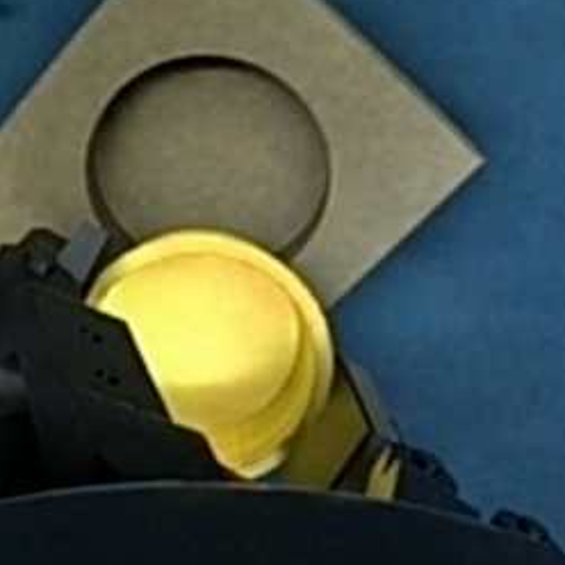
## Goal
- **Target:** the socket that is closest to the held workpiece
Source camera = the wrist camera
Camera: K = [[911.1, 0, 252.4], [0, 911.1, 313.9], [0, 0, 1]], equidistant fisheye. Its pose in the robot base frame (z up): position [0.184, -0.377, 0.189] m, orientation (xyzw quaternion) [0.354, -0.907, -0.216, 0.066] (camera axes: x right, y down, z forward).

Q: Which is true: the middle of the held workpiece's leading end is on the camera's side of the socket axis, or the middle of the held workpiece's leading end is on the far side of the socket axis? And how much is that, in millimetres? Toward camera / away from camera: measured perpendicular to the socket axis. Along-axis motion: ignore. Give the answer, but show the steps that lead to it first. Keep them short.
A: Leading end at (198, 334), socket at (206, 176)
Gap along the axis ≈ 7.8 mm
Pushed straight in, it lands at (202, 316)
Its miss has a component of 137.9 px away from the camera
Scale that way ≈ 4.79 px/mm
Offset = 137.9 / 4.79 = 28.8 mm
Answer: Far side, 28.8 mm
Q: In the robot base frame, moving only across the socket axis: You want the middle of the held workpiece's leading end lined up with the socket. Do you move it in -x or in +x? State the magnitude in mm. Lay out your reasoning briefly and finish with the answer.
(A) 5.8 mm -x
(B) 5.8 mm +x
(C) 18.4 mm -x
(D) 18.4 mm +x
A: Move right ≈ -4.9 mm, along [-0.87, -0.49, 0.00]
Move away from the camera ≈ -28.8 mm, along [-0.49, 0.87, 0.00]
x: -4.9 × -0.87 + -28.8 × -0.49 = 18.4 mm
Answer: D
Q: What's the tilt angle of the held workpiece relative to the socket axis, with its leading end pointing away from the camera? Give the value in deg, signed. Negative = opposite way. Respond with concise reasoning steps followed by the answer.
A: Leading end at (198, 334)
10 mm back along its center line: (197, 352)
If it were straight, that would be at (193, 359)
The difference has a component of 7.5 px towards the camera
At about 4.8 px/mm, that's 7.5 / 4.8 = 1.6 mm
Its tail end leans asin(1.6 / 10) = 9° that way, so its leading end points away from the camera
Answer: 9
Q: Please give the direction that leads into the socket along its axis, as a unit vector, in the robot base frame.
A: [0.00, 0.00, -1.00]
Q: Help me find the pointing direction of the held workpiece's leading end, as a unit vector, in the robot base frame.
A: [-0.04, 0.16, -0.99]
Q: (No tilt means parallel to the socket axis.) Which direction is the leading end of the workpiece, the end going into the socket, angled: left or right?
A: left
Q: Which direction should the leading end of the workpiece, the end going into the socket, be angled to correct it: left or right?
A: right
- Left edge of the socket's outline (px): (86, 151)
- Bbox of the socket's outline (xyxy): [84, 54, 331, 289]
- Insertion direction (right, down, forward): [0.03, -0.44, 0.90]
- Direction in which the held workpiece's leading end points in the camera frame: [-0.04, -0.30, 0.95]
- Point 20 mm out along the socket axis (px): (197, 212)
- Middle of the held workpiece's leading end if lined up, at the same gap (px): (203, 189)
